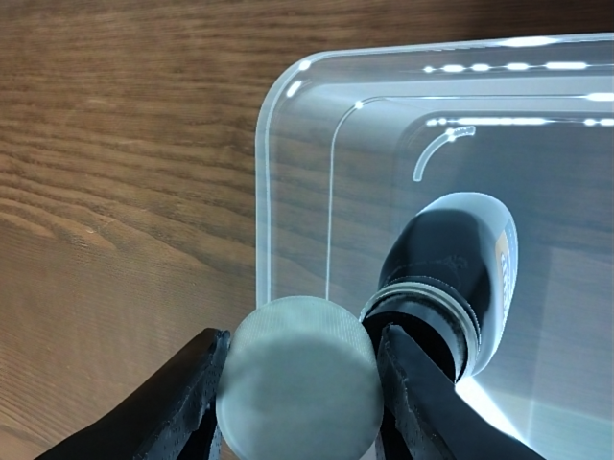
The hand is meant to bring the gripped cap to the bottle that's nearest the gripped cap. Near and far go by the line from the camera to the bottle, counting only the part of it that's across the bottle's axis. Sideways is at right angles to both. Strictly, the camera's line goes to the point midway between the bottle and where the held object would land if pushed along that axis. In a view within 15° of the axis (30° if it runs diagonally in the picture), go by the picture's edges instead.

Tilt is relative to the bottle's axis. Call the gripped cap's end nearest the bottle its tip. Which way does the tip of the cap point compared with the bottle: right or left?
Left
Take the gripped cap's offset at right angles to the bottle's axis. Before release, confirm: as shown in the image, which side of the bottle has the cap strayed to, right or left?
Left
